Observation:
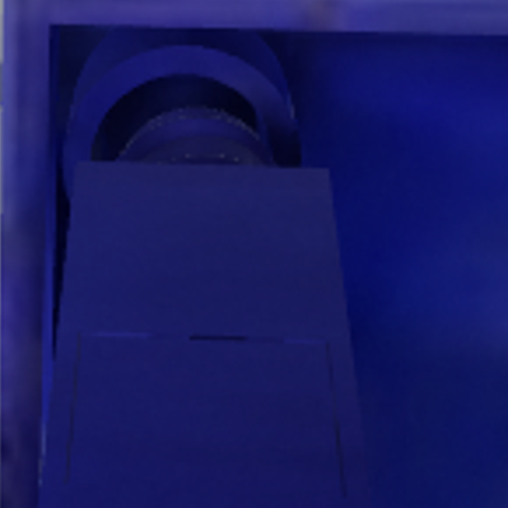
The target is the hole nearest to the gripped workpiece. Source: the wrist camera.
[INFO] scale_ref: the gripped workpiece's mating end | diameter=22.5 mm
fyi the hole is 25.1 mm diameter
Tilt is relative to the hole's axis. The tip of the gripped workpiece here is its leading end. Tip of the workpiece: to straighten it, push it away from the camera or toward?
Away
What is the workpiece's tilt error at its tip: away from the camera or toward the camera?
The tip is off by 11° toward the camera.
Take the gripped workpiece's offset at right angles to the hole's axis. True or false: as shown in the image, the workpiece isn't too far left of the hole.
True
